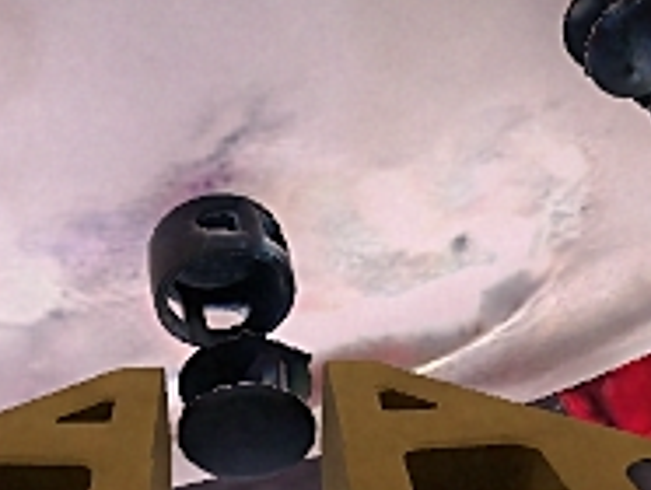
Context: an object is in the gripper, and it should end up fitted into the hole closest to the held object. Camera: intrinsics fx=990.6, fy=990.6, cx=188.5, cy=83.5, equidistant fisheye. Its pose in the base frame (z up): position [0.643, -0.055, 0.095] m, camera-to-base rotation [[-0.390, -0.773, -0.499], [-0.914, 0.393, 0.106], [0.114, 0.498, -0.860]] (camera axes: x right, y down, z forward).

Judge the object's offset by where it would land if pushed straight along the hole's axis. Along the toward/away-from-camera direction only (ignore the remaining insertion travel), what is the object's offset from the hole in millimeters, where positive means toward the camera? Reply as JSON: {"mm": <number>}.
{"mm": 3.3}

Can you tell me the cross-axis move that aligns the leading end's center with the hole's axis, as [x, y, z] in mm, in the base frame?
[-3.2, 0.8, 0.0]

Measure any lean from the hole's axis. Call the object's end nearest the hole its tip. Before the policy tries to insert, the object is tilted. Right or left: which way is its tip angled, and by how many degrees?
Right, 7.5 degrees

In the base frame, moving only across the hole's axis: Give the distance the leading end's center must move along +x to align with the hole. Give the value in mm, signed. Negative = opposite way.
-3.2

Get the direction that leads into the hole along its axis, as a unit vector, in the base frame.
[0.00, 0.00, -1.00]

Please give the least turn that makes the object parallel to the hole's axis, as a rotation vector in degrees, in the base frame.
[7, -3, 0]

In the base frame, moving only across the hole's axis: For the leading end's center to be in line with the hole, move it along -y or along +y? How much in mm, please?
0.8 mm +y
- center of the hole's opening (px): [226, 301]
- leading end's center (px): [245, 381]
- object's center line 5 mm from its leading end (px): [246, 419]
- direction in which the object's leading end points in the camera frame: [0.02, -0.50, 0.86]
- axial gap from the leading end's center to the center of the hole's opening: 15.3 mm
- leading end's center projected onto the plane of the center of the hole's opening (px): [223, 280]
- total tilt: 7.6°
